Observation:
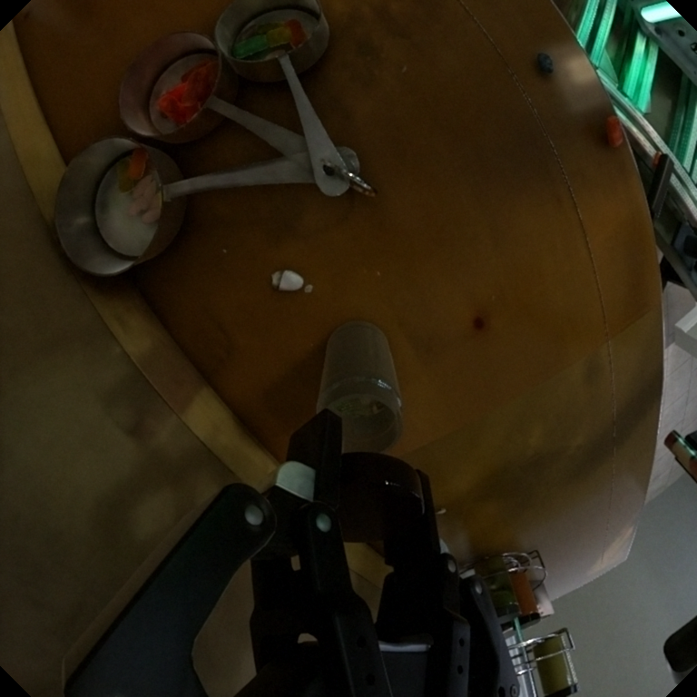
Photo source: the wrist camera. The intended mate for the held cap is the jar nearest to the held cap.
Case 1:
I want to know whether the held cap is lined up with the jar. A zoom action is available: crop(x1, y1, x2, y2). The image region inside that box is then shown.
crop(190, 300, 440, 550)
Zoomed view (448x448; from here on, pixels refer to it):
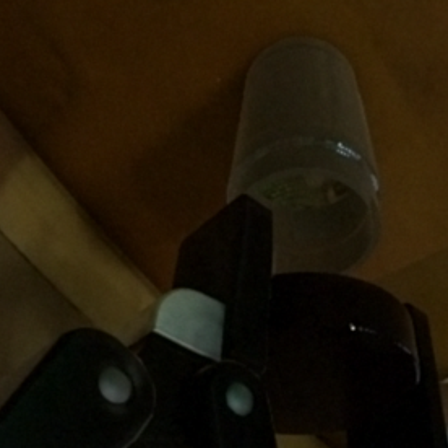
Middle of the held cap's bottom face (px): (304, 340)
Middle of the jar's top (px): (305, 231)
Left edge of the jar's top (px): (228, 233)
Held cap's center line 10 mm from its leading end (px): (305, 381)
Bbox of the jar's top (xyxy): [228, 167, 381, 286]
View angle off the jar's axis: 39 degrees
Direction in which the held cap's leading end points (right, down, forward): [0.01, -0.51, 0.86]

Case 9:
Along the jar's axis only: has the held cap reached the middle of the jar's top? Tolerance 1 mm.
No
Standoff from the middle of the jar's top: 35.4 mm
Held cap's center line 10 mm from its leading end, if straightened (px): (305, 378)
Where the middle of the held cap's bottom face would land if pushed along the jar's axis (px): (302, 232)

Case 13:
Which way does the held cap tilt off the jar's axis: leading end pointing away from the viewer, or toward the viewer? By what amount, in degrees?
Toward, 6 degrees
